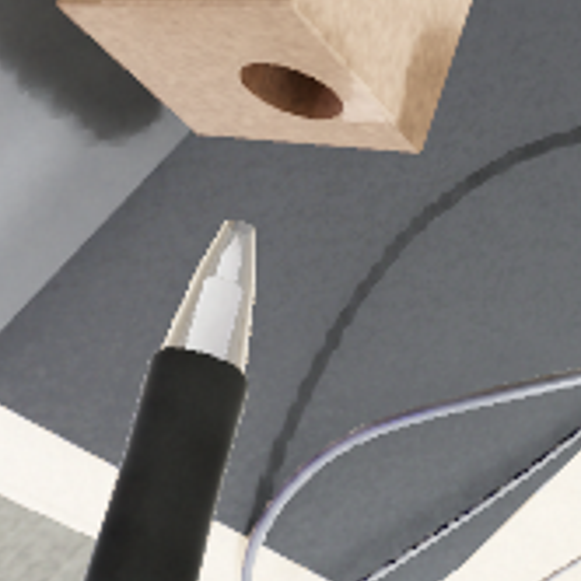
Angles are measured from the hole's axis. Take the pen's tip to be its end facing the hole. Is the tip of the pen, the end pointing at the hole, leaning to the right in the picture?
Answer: No
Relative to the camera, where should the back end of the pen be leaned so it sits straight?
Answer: Away from the camera
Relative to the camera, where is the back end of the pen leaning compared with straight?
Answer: Toward the camera
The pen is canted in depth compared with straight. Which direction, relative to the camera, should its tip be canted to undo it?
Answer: Toward the camera
